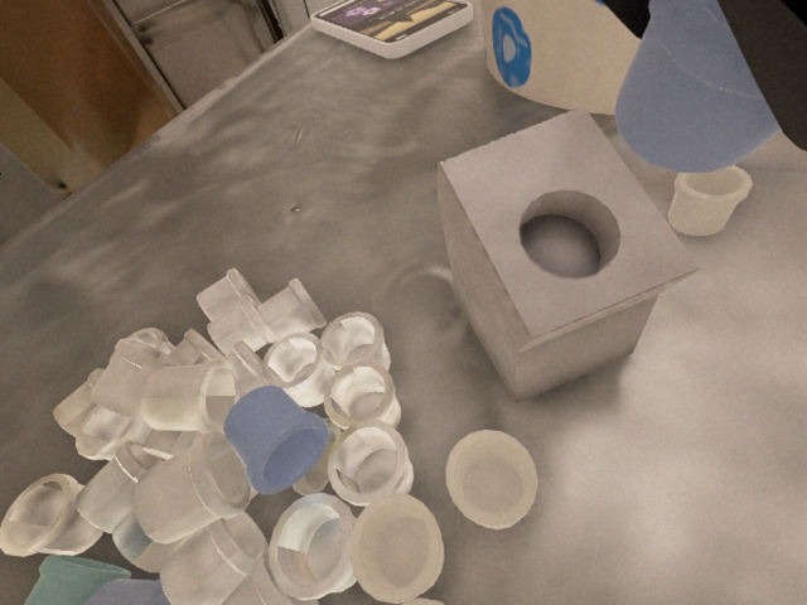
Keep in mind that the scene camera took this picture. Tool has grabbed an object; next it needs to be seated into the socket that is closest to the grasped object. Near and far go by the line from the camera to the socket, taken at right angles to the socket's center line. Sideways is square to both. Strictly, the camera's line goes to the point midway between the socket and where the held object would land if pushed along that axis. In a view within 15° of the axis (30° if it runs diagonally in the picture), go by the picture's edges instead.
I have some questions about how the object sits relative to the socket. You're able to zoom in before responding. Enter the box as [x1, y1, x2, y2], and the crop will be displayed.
[347, 0, 807, 460]
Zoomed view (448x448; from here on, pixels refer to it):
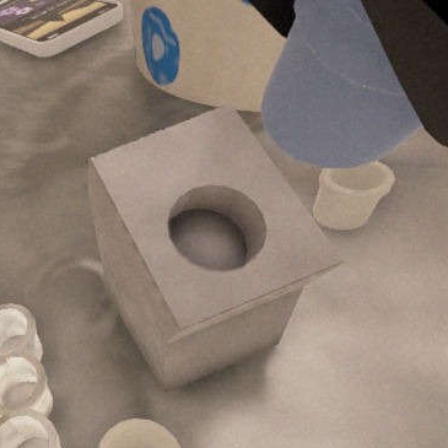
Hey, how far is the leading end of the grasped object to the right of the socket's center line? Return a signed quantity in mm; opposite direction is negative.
3.6
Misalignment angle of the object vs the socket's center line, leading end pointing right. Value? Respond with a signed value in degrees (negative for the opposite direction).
1
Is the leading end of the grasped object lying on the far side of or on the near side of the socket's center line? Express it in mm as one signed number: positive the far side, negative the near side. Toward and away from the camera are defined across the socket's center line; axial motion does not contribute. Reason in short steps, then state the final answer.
Leading end at (331, 110), socket at (216, 226)
Gap along the axis ≈ 35.4 mm
Pushed straight in, it lands at (229, 237)
Its miss has a component of 2.4 px to the near side
Scale that way ≈ 4.24 px/mm
Offset = 2.4 / 4.24 = 0.6 mm
So: -0.6
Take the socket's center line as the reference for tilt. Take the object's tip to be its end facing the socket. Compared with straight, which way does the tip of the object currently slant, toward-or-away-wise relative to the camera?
Away from the camera
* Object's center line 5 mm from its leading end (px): (355, 79)
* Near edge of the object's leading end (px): (293, 162)
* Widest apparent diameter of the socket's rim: 100 px
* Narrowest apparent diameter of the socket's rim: 84 px
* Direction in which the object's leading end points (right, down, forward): [0.16, 0.23, 0.96]
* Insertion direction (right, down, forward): [0.08, 0.30, 0.95]
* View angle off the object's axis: 43 degrees
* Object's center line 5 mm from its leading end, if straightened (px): (359, 76)
